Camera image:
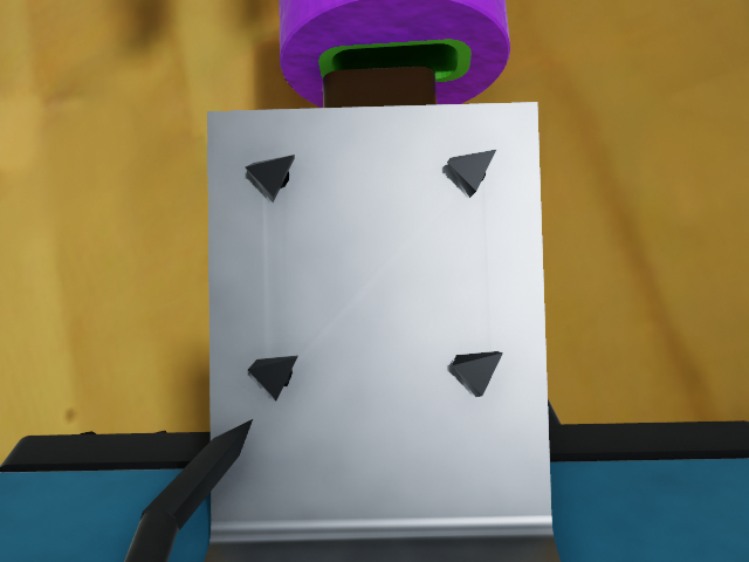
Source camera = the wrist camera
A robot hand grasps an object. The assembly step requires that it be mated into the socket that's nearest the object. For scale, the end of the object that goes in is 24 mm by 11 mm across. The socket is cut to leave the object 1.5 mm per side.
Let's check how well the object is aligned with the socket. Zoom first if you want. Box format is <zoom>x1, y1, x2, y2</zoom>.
<zoom>240, 0, 510, 270</zoom>
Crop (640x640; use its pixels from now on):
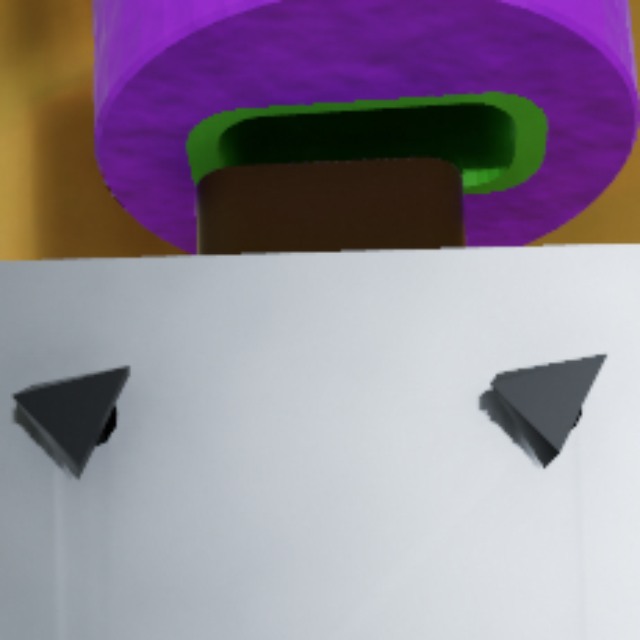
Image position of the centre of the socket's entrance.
(367, 152)
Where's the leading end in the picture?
(329, 193)
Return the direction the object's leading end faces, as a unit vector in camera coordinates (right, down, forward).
[-0.02, -0.95, 0.30]
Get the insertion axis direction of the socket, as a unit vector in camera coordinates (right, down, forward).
[-0.04, -0.95, 0.31]
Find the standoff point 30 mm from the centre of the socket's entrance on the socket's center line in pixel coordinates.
(384, 457)
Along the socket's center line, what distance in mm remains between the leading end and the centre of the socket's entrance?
3 mm
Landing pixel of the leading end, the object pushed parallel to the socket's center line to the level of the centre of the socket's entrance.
(328, 161)
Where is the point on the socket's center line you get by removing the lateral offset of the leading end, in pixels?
(369, 184)
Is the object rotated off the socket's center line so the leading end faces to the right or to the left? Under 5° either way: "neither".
neither
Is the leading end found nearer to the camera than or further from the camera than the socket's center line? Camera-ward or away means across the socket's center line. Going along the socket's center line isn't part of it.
Further
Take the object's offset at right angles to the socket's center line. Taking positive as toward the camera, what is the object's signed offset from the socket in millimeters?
-1 mm
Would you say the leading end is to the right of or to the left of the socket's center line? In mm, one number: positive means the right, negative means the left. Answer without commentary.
-4
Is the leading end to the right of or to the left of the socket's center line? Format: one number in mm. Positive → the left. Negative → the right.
+4
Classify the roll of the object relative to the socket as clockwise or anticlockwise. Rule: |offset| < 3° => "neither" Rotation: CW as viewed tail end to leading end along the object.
neither
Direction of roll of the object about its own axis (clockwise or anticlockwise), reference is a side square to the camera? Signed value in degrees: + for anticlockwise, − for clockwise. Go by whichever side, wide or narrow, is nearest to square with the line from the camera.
+1
